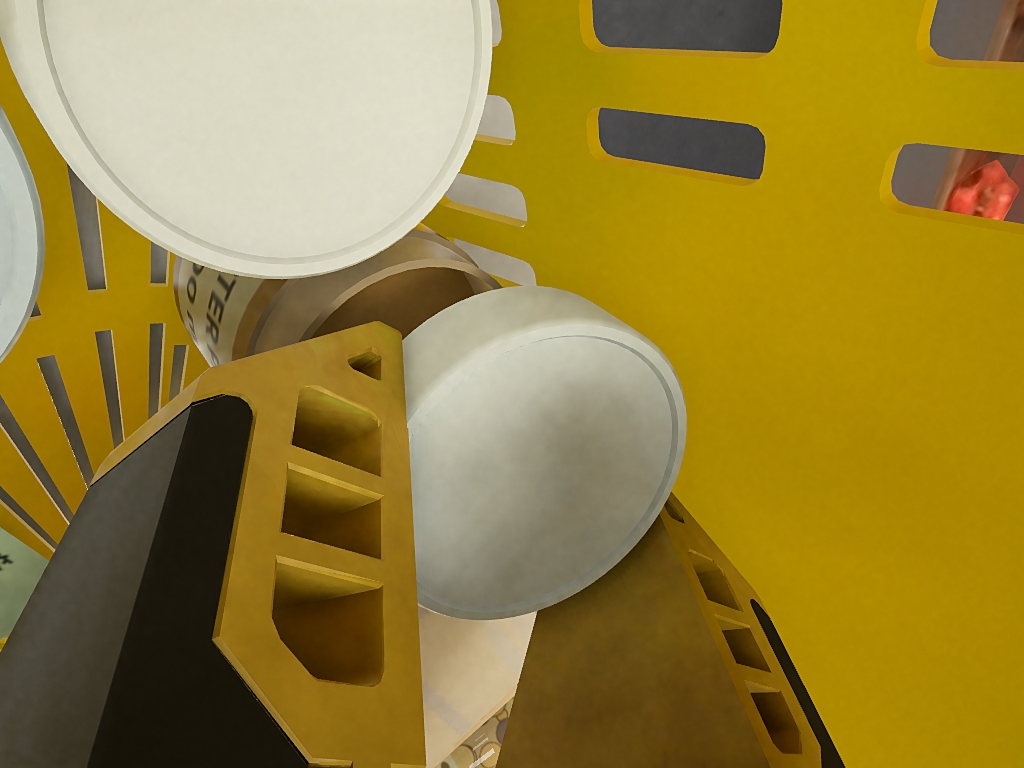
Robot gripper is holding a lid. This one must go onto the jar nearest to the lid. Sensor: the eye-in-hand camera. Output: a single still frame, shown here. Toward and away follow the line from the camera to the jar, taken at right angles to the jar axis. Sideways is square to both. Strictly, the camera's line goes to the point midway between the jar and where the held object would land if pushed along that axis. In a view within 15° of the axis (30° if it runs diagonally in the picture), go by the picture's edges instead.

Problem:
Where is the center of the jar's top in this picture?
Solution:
(412, 390)
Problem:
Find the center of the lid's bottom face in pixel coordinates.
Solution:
(505, 437)
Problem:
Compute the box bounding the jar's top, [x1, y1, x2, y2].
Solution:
[272, 258, 523, 504]
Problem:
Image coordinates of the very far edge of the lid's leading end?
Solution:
(580, 513)
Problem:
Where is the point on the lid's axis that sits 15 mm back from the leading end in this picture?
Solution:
(545, 485)
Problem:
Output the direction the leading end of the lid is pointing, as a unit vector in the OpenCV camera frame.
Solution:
[-0.42, -0.43, 0.80]
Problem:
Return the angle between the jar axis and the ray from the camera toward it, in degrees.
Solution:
43 deg
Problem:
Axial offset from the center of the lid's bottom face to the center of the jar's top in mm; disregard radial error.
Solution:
14.7 mm
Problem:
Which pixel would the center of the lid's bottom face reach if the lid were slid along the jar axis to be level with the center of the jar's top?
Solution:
(458, 395)
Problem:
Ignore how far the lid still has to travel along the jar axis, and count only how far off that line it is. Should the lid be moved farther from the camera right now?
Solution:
No
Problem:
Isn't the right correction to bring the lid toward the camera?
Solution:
Yes
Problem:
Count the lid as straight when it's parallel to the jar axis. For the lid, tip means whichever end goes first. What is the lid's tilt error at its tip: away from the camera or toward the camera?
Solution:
The tip is off by 12° away from the camera.
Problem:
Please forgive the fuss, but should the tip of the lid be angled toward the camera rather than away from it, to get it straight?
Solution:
Yes
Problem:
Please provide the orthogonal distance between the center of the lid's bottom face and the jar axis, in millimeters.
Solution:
10.7 mm
